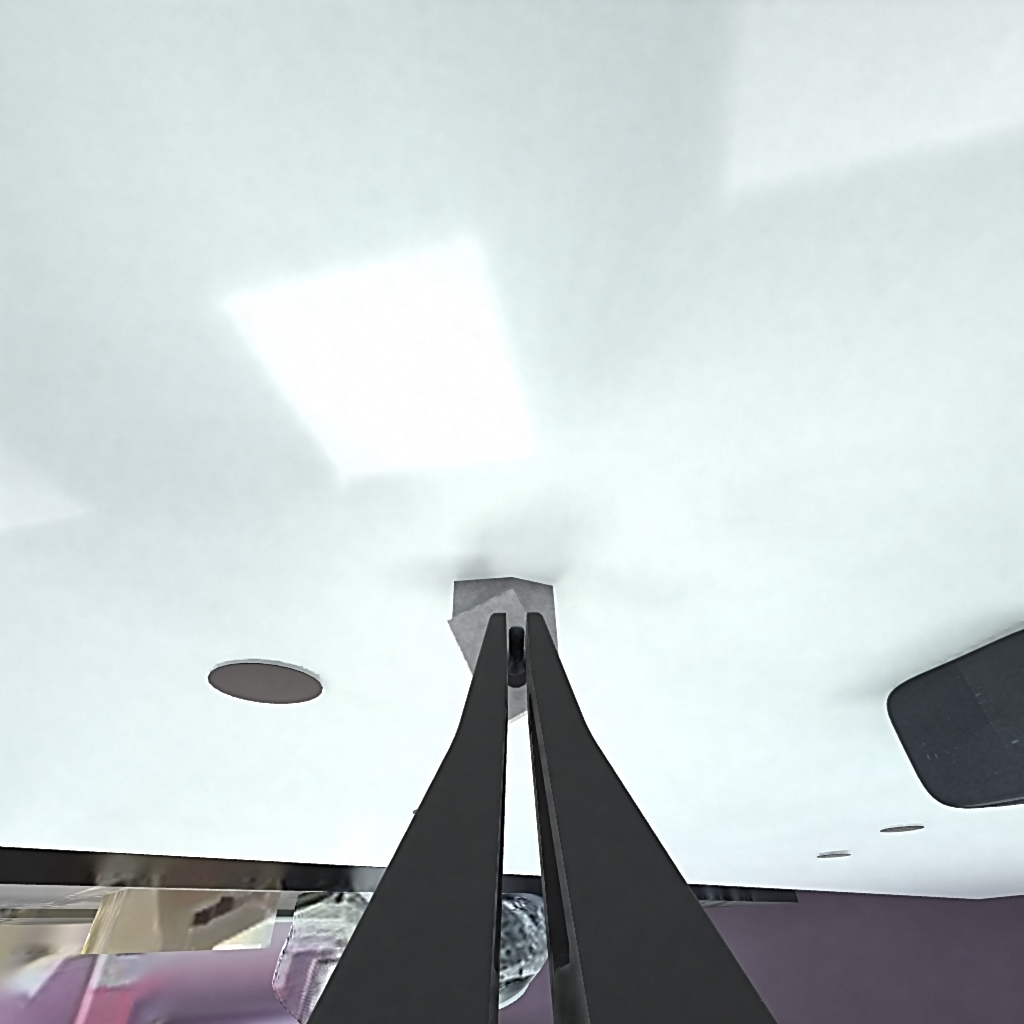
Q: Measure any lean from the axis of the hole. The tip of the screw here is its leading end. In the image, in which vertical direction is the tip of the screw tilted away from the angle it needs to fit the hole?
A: Down

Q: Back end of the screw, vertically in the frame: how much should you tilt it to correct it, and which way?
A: 11°, down

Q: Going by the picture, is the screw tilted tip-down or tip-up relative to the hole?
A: tip-down

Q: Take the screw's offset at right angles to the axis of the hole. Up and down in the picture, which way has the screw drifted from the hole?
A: Down
